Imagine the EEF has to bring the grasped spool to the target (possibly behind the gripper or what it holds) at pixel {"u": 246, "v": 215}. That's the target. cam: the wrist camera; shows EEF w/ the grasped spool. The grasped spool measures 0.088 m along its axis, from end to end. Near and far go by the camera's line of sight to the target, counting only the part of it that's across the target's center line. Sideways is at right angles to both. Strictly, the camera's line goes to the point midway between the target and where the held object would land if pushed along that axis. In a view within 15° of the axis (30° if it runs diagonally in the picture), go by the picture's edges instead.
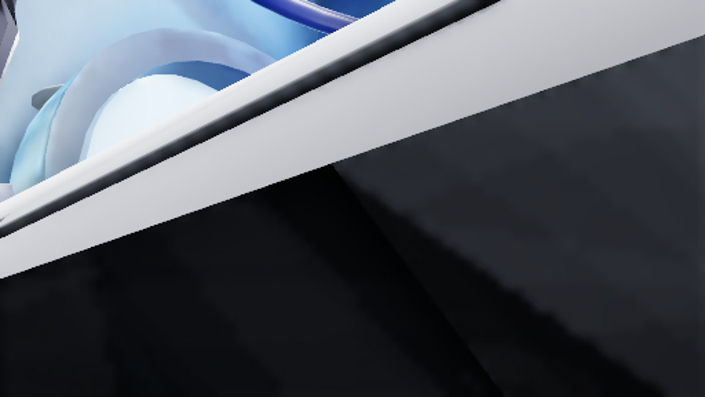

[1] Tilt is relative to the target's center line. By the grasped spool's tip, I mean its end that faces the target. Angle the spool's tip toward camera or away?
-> away
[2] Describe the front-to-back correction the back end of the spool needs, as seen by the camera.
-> Leaning toward the camera
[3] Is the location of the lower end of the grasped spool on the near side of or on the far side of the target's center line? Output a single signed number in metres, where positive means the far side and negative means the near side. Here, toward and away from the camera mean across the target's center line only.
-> -0.021
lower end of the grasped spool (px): (221, 245)
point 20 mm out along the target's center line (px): (316, 177)
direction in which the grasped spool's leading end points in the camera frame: [-0.83, 0.34, 0.44]
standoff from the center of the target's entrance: 0.015 m
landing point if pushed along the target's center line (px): (169, 272)
